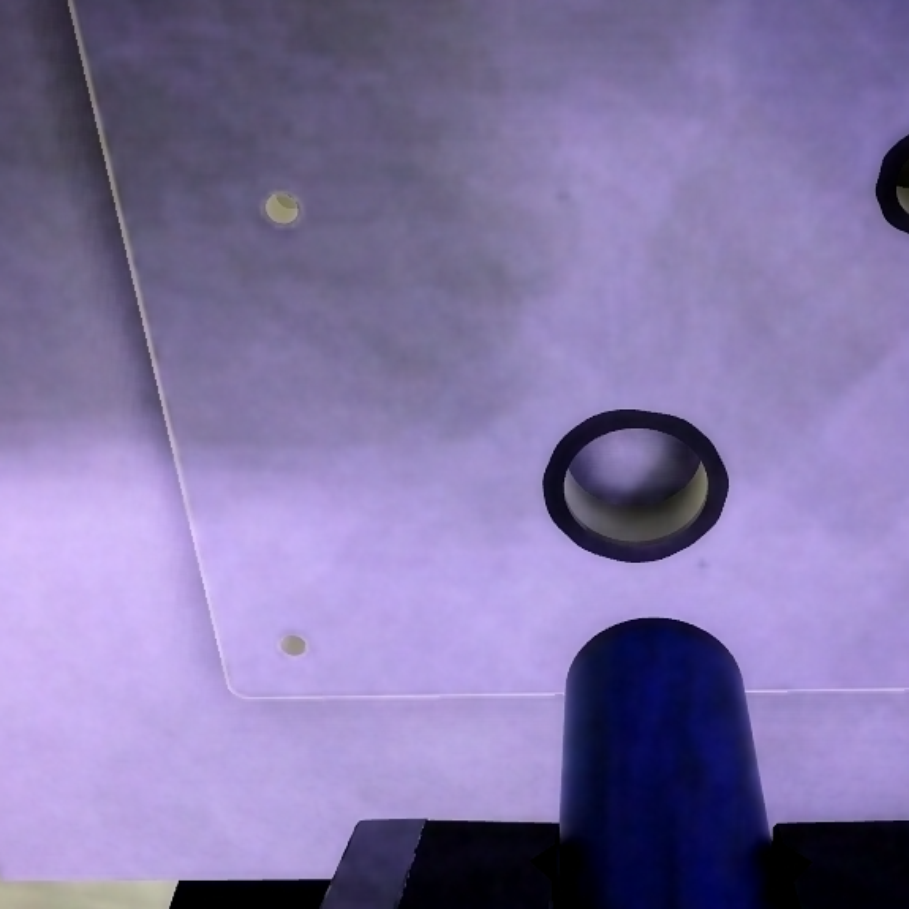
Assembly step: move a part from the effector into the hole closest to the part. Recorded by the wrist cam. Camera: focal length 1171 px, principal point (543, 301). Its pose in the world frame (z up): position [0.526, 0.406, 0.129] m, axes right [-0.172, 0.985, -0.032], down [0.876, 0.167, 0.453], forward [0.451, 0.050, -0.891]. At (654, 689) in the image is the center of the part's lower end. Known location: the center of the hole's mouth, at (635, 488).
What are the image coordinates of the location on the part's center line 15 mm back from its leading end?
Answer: (660, 812)
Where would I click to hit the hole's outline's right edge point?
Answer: (708, 484)
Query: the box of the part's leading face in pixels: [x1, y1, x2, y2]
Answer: [565, 614, 743, 761]
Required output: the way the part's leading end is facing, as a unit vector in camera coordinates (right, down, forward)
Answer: [0.05, -0.33, 0.94]
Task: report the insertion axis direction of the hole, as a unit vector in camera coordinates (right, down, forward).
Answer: [0.03, -0.45, 0.89]
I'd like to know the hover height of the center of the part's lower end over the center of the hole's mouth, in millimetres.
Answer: 34.9
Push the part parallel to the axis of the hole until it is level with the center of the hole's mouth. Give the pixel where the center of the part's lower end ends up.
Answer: (638, 468)
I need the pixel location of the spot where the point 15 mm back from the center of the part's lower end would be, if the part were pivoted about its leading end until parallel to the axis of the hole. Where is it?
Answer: (663, 830)
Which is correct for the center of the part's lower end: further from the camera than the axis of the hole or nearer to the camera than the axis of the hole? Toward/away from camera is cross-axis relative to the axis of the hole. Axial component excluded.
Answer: Nearer
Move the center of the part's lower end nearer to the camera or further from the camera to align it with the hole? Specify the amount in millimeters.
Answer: 3.0 mm further
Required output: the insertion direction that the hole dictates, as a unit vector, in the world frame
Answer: [0.00, 0.00, -1.00]
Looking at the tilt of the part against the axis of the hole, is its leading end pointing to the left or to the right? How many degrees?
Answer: 1 degree right
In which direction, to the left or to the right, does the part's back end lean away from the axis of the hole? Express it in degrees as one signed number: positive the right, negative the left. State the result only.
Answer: -1
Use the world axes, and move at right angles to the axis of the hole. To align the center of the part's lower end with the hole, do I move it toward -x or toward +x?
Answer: +x
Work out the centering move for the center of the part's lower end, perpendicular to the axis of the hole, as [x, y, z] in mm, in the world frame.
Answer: [3.0, 0.3, 0.0]
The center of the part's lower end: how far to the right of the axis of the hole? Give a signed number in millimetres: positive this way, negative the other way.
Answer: +0.5
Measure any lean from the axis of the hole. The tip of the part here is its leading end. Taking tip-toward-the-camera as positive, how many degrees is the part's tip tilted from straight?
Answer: -7 degrees
